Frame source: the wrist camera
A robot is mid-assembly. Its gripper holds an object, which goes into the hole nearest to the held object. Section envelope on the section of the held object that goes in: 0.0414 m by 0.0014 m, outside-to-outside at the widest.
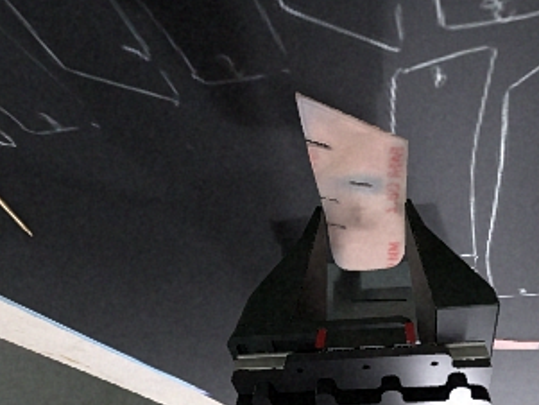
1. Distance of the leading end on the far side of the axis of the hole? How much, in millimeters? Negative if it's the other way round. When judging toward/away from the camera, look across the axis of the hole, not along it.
-15

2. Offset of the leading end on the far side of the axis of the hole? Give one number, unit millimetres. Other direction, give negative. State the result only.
-15

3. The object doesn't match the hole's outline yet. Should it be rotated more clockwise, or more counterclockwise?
It should be rotated more clockwise.

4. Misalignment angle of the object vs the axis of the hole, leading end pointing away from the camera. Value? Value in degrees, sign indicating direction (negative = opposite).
-5

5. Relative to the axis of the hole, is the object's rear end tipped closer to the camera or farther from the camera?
Farther
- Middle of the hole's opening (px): (378, 300)
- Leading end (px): (371, 268)
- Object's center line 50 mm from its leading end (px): (359, 205)
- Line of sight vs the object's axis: 39°
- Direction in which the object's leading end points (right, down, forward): [0.18, 0.63, 0.76]

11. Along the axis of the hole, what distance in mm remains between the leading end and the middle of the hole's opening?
Unclear at this size: probably 59 to 88 mm. A closer look would help.
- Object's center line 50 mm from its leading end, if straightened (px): (359, 211)
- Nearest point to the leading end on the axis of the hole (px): (367, 249)
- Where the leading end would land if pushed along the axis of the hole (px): (382, 317)
